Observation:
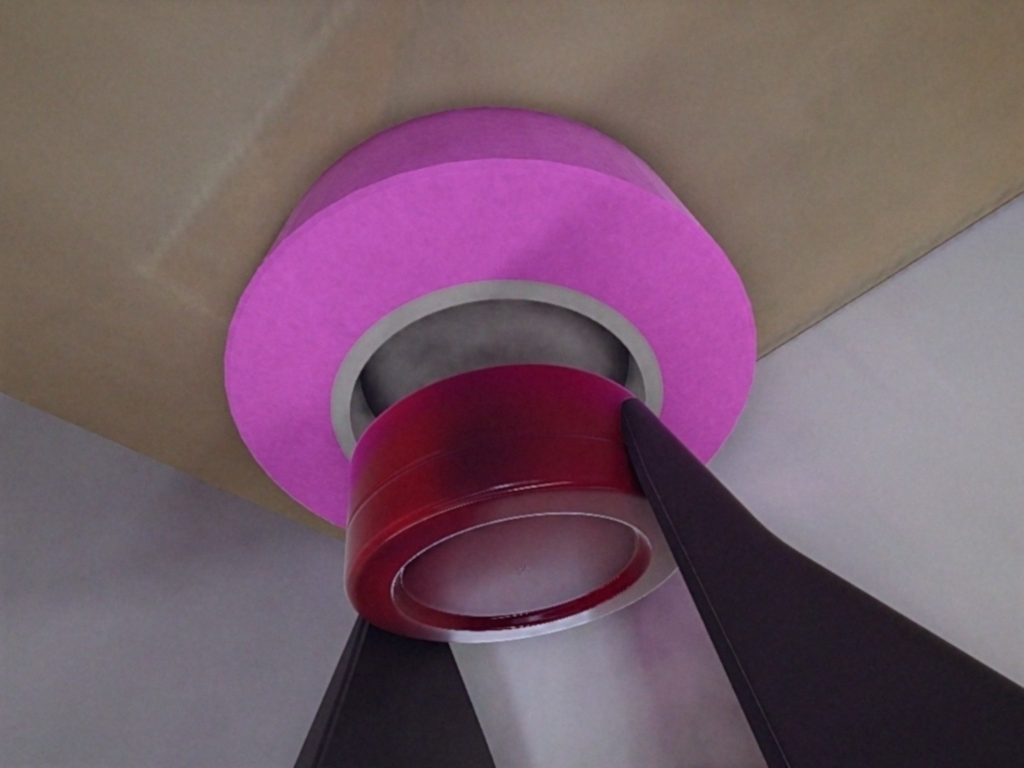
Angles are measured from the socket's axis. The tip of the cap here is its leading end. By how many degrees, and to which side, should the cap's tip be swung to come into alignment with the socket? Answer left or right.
3.4 degrees, right
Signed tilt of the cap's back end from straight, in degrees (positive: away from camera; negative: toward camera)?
+4.7°
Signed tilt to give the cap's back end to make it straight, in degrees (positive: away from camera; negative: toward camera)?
-4.7°
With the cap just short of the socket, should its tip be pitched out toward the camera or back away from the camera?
Back away from the camera
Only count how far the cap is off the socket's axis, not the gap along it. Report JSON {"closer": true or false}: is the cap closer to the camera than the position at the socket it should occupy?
{"closer": false}
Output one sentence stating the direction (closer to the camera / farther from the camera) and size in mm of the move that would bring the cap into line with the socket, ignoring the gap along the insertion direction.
Move it 2.1 mm closer to the camera.
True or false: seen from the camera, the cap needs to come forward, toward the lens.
True
